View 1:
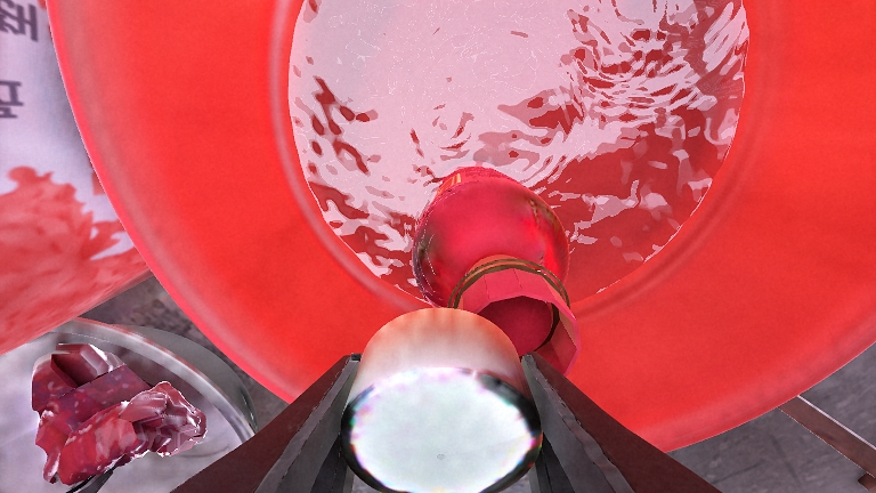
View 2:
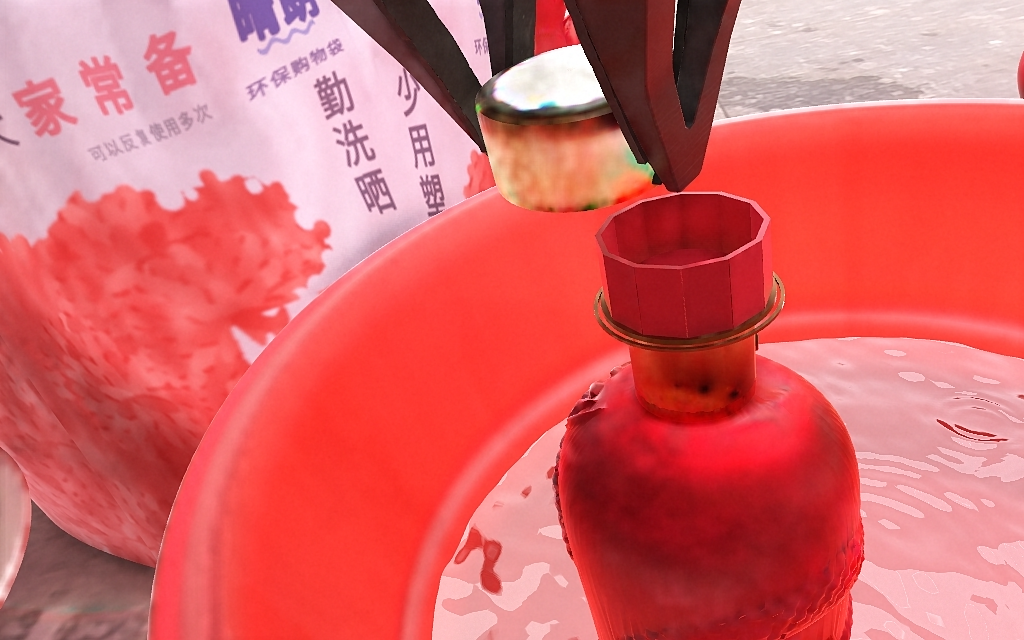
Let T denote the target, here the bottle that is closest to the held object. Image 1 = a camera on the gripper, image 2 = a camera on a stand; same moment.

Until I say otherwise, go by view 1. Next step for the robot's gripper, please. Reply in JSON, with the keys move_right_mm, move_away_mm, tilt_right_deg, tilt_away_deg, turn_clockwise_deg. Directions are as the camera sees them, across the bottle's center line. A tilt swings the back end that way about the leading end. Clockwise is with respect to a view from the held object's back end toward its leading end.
{"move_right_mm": 24.5, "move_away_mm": 4.0, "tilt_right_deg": -1, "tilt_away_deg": -5, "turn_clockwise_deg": 0}
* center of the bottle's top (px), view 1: [518, 348]
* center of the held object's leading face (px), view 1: [440, 372]
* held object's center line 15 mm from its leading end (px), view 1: [440, 418]
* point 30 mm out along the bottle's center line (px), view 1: [542, 426]
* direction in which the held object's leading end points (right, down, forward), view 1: [0.00, -0.40, 0.92]
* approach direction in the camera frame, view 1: [0.03, -0.33, 0.94]
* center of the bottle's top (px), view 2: [680, 227]
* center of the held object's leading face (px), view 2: [587, 166]
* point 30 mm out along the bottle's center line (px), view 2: [669, 102]
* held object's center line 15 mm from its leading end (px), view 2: [577, 108]
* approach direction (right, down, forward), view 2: [0.18, 0.84, 0.51]
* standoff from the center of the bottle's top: 1.3 cm
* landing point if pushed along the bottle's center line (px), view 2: [594, 212]
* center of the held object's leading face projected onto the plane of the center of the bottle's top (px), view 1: [441, 345]
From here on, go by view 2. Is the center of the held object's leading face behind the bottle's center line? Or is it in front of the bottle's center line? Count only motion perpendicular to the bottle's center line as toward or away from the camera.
behind
